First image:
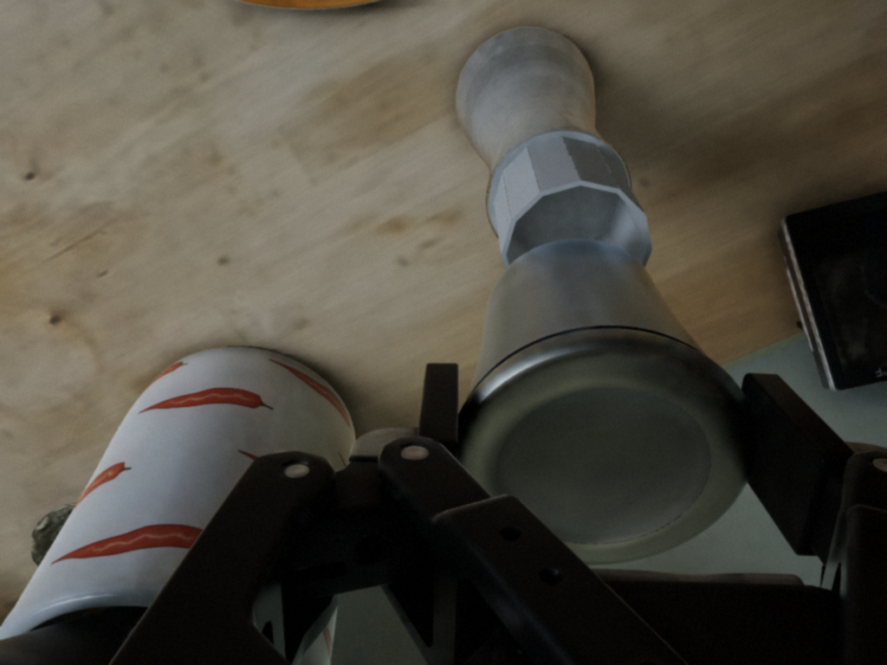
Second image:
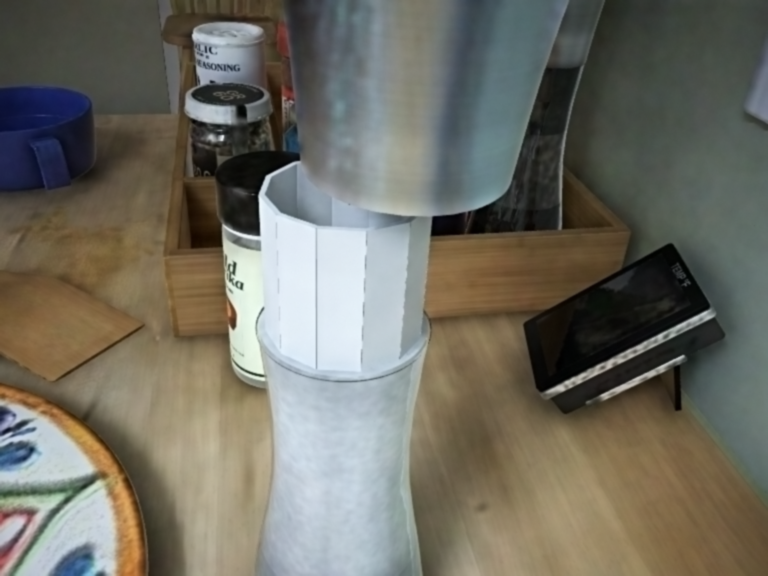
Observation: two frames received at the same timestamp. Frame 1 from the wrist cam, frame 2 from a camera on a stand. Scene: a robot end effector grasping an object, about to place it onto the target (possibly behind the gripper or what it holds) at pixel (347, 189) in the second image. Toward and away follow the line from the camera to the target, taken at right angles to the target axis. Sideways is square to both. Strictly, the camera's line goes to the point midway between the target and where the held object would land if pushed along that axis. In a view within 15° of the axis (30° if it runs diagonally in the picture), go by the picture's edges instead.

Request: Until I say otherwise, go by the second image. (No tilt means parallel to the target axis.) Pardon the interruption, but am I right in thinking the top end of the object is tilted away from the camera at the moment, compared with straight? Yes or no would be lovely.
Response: No

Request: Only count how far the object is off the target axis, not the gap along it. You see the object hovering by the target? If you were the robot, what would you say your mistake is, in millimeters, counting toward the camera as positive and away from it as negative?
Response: +6 mm

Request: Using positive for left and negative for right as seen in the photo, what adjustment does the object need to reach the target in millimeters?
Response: +13 mm

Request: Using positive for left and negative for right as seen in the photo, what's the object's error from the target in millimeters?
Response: -13 mm

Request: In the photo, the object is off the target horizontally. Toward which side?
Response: The right side
